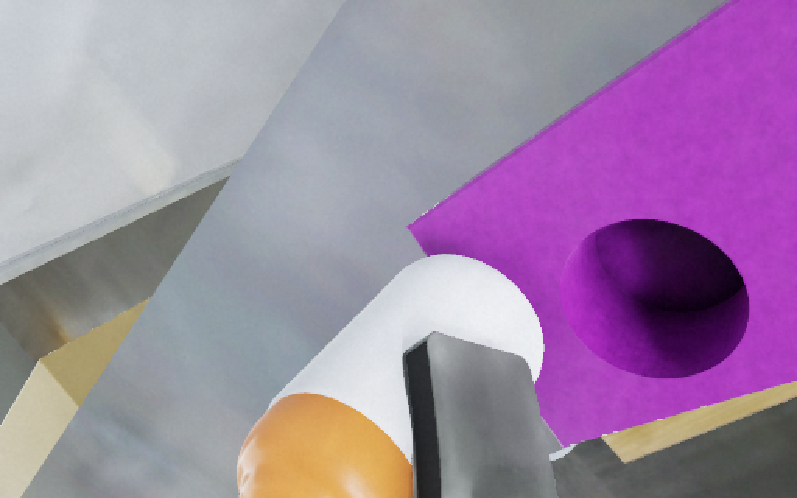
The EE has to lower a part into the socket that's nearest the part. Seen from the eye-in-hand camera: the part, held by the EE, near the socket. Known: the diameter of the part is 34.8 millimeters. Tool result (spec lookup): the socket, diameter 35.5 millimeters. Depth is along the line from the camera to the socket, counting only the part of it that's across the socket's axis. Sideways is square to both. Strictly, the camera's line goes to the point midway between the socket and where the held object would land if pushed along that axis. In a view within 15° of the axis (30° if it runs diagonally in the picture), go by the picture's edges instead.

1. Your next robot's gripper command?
Move the part 0.0274 m right and 0.0175 m towards the camera. Then push it straight in.
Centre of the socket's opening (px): x=647, y=302
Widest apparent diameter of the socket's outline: 192 px
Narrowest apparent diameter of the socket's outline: 155 px
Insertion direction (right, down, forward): [0.50, -0.39, 0.77]
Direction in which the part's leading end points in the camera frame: [0.49, -0.39, 0.78]
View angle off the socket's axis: 30°
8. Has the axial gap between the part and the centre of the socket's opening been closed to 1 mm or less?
No
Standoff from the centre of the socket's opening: 0.0167 m
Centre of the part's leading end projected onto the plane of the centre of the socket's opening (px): x=496, y=290
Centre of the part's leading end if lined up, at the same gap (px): x=629, y=344
